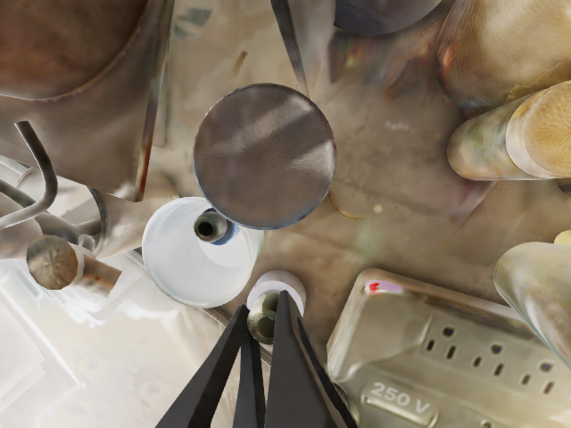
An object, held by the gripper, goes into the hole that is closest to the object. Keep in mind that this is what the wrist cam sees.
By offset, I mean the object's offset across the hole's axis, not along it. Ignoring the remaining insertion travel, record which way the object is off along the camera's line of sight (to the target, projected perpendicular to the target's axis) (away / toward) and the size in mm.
Toward, 15.7 mm

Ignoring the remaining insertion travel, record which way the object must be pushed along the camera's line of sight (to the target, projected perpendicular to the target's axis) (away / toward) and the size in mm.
Away, 15.7 mm
